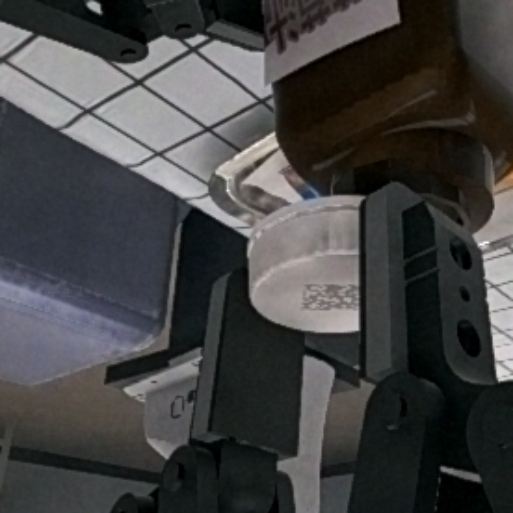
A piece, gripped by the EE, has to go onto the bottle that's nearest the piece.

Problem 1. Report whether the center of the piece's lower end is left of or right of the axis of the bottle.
left

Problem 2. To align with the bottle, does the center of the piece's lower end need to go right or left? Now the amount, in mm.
right, 13.7 mm
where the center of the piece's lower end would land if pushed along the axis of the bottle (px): [338, 204]
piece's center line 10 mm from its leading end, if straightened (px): [339, 286]
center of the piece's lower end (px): [339, 244]
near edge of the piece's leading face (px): [333, 194]

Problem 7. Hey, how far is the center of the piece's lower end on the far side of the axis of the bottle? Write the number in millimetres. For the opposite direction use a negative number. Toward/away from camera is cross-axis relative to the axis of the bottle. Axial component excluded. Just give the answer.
-12.3

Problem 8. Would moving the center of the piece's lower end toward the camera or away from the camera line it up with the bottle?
away

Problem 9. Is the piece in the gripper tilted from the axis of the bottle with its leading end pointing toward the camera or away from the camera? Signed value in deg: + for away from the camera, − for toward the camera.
1
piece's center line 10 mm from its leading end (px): [341, 286]
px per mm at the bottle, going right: 4.2
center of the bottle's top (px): [399, 229]
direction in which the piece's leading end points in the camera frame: [-0.05, -0.87, 0.49]
